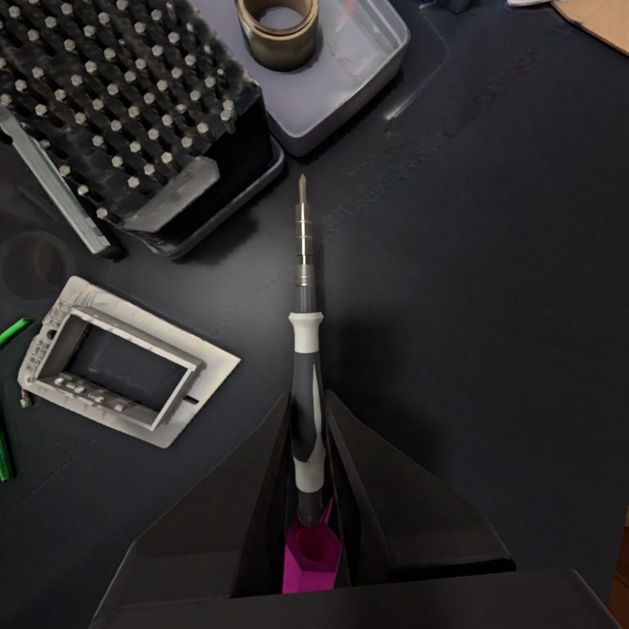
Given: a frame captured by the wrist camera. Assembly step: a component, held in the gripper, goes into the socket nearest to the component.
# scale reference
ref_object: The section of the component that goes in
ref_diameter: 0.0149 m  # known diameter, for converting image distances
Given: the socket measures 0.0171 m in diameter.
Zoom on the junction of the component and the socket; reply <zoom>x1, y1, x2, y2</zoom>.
<zoom>210, 390, 410, 590</zoom>
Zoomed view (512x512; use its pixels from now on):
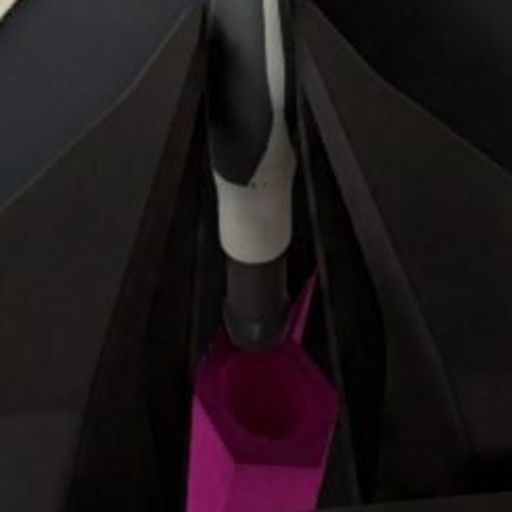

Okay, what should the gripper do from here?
Swing the component's tail end 13° right and 9° away from the camera, pivoting on its leading end. Shift the component 4.3 mm right and 6.4 mm towards the camera. Then slide it straight in.

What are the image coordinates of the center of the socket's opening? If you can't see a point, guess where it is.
(265, 390)

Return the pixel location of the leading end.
(257, 322)

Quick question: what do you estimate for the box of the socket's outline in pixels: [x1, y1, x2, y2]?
[220, 347, 311, 440]

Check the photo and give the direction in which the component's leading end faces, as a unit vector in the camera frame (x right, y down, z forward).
[0.02, 1.00, 0.08]

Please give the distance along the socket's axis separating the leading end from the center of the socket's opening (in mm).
5.7

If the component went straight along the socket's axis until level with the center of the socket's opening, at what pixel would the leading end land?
(251, 351)

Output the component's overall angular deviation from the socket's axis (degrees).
16
